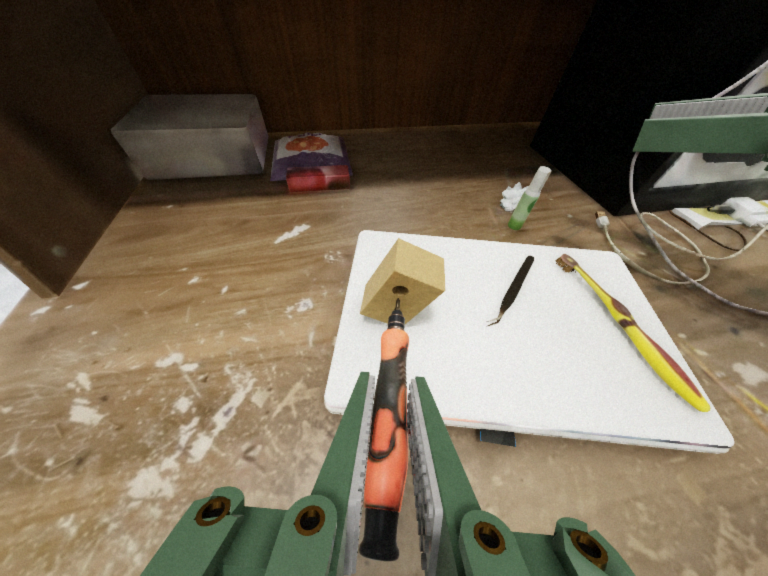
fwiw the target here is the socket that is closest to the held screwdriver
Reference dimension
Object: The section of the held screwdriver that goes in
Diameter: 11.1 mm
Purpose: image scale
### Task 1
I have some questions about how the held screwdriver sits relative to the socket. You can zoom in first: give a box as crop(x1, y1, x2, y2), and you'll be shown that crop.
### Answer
crop(340, 270, 440, 370)
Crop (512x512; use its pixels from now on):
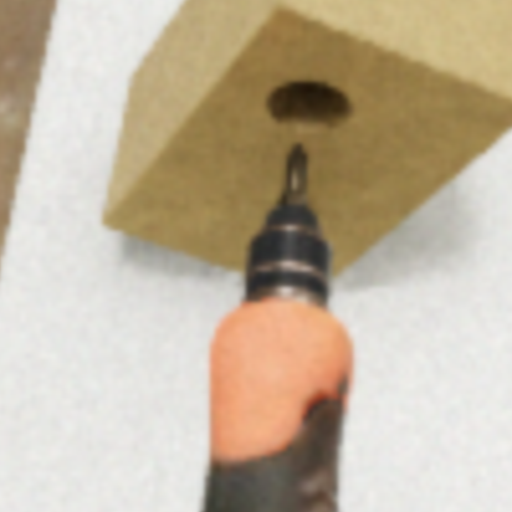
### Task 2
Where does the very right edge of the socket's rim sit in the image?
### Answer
(351, 111)
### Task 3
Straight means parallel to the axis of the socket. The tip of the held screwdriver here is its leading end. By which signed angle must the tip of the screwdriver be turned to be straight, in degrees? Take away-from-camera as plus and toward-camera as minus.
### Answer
-5°
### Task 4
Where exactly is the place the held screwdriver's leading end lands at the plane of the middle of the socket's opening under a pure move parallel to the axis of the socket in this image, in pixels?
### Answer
(300, 125)
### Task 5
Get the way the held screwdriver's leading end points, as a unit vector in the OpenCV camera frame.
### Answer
[0.10, -0.74, 0.67]
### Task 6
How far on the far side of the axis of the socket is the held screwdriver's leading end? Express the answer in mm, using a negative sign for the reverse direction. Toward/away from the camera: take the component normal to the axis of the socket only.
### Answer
+4.3
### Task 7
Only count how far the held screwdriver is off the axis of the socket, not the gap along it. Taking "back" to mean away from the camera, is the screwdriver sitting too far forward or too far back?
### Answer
too far back
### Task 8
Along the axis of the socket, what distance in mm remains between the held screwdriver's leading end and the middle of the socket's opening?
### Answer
3.4 mm
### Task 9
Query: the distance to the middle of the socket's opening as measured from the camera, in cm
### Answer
18.1 cm
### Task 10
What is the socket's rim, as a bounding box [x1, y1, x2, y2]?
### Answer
[267, 81, 351, 132]
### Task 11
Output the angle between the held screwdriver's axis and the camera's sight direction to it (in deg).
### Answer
50 deg
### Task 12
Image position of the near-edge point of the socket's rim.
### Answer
(312, 81)
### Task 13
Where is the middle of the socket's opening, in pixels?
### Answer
(309, 107)
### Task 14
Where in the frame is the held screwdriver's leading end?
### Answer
(298, 144)
